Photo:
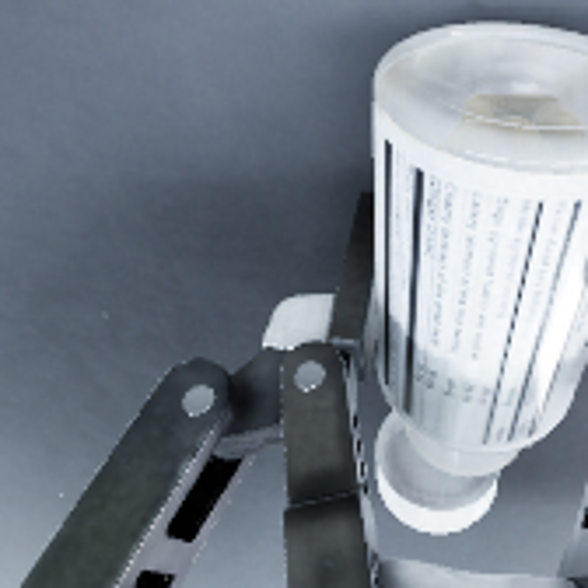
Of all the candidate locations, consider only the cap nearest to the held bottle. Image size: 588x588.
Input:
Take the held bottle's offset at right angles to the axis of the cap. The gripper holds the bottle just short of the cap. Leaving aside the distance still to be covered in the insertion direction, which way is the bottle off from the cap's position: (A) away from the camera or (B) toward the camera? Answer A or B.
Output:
B
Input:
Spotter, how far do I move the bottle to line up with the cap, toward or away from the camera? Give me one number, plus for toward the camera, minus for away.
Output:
-2.8 mm
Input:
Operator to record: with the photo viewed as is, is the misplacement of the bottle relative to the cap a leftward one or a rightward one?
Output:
Rightward
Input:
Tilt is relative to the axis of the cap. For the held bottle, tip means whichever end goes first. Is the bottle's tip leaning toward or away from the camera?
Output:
It's leaning away from the camera.
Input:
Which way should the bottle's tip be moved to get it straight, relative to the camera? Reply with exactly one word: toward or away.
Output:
toward
